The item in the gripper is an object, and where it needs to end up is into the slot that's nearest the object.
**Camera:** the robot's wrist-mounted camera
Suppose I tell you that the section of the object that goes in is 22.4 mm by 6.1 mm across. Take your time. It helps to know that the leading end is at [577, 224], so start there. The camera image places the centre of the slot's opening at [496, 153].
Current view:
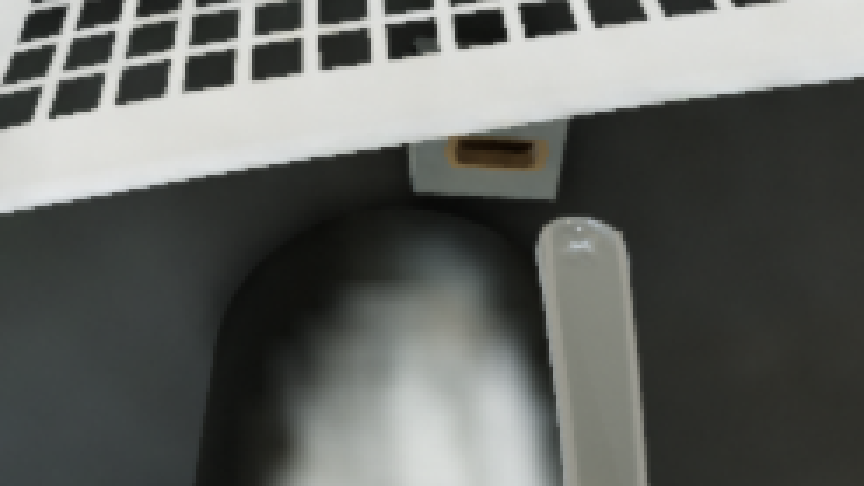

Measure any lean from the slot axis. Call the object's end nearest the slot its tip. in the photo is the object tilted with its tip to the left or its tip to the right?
right

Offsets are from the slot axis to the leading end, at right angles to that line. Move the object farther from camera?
No

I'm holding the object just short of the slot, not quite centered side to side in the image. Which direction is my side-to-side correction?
Leftward.

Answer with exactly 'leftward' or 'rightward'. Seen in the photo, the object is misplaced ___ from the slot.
rightward

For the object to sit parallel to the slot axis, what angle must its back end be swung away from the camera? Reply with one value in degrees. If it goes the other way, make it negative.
2.9

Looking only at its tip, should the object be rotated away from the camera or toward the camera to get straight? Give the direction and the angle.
Toward the camera, 2.9°

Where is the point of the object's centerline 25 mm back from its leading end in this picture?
[583, 268]

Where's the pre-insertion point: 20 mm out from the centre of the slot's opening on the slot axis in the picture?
[504, 186]

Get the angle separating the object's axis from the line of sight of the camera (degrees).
25.4

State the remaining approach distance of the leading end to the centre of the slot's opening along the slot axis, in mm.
21.9 mm

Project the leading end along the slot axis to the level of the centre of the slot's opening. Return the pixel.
[566, 187]

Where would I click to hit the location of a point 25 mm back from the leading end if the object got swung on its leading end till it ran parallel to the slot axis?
[591, 270]

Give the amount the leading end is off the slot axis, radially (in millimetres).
22.8
